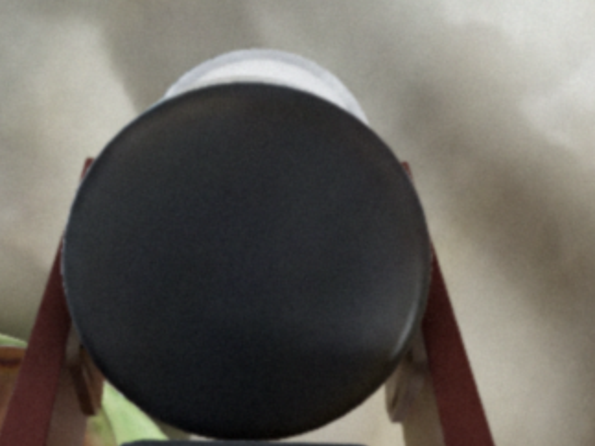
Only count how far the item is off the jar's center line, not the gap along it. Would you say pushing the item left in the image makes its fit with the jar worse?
Yes

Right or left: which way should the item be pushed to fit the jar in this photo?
It should be pushed to the right.

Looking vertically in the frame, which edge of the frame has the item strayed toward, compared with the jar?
The bottom edge

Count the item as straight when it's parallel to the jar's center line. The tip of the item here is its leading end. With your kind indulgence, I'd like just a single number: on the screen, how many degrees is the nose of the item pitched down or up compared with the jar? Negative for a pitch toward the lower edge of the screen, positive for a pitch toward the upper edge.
+9°

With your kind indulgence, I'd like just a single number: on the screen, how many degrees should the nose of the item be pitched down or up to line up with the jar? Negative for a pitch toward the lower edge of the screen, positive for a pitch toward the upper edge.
-9°

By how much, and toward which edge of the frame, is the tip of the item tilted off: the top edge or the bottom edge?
9° toward the top edge
